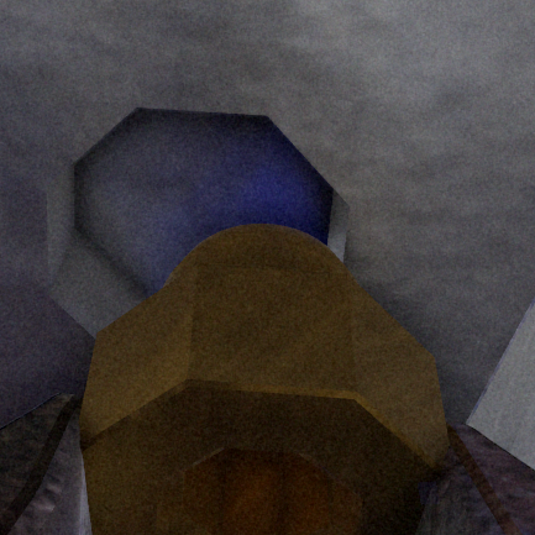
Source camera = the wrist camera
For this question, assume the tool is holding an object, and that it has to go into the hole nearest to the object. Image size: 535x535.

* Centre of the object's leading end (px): (261, 290)
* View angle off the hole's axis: 27°
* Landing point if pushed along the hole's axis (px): (261, 276)
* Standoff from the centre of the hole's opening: 2 mm
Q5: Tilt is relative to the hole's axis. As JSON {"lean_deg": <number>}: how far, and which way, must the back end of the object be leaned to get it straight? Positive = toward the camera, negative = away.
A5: {"lean_deg": 11}
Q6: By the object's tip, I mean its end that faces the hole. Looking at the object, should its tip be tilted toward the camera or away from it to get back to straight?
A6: away
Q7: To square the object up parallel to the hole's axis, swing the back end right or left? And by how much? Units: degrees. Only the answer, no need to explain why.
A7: 0°
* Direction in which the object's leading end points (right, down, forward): [0.08, -0.60, 0.79]
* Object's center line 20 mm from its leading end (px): (257, 492)
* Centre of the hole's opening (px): (194, 252)
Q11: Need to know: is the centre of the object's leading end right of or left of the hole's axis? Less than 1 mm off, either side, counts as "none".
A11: Right
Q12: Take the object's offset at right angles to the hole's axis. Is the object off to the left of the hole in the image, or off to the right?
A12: It's off to the right.
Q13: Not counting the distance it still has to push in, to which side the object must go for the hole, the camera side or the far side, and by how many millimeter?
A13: To the camera side, 2 mm.
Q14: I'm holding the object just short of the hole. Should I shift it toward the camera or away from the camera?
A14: I should shift it toward the camera.
